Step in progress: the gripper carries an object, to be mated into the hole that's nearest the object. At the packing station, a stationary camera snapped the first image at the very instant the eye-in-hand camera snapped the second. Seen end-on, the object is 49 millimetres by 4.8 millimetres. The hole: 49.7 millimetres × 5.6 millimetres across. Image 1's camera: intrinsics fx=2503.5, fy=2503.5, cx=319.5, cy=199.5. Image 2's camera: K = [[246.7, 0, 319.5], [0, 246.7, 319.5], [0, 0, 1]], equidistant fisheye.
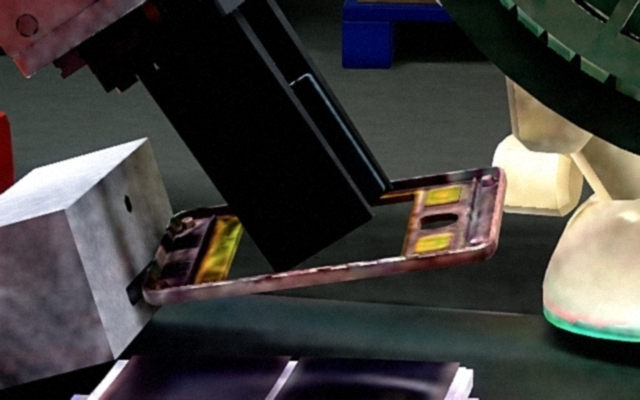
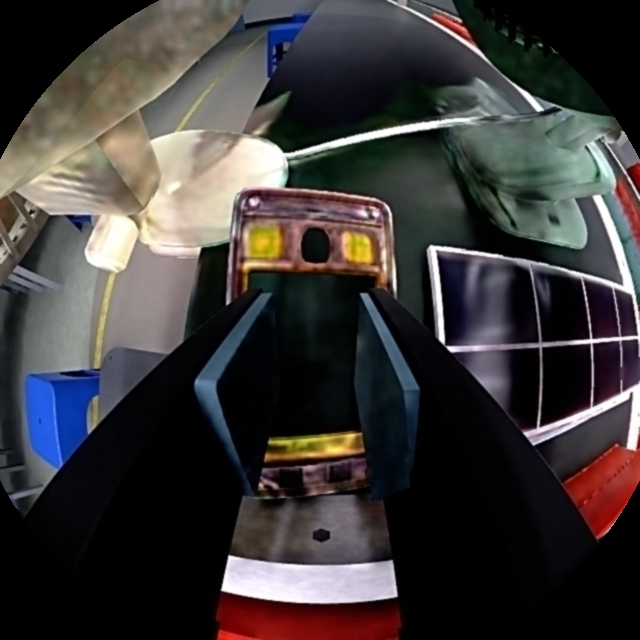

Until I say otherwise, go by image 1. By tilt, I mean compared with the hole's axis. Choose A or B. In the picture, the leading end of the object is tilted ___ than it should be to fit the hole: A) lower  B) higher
B
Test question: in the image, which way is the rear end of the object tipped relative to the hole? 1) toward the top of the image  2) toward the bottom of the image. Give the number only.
2
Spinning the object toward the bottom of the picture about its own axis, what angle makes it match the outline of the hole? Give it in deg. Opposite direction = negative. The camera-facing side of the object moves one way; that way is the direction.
-13
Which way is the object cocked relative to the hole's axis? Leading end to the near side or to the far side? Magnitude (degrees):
1° to the near side
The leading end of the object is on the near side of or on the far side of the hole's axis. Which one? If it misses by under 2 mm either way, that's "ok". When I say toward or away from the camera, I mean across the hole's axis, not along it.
ok
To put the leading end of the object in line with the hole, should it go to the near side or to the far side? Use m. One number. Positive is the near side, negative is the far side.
0.0012
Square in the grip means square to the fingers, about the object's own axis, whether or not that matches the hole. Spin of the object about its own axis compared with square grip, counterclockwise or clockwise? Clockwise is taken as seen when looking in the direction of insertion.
counterclockwise
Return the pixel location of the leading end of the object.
(157, 259)
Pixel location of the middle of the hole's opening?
(151, 273)
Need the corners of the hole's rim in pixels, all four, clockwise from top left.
(169, 241), (175, 260), (132, 308), (125, 288)
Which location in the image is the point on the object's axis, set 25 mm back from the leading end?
(245, 247)
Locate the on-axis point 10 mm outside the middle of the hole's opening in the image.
(185, 264)
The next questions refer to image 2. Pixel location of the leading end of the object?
(316, 491)
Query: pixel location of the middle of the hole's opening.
(322, 490)
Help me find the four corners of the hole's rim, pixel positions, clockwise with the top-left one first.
(253, 481), (391, 480), (394, 490), (250, 491)
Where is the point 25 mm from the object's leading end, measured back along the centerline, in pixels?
(316, 426)
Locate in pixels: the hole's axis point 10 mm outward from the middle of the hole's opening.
(321, 469)
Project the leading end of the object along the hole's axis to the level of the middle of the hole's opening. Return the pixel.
(316, 496)
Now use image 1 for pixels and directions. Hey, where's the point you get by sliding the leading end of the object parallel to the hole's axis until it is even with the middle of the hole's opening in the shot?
(149, 261)
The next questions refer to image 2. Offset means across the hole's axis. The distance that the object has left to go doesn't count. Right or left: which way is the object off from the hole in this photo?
It's off to the left.
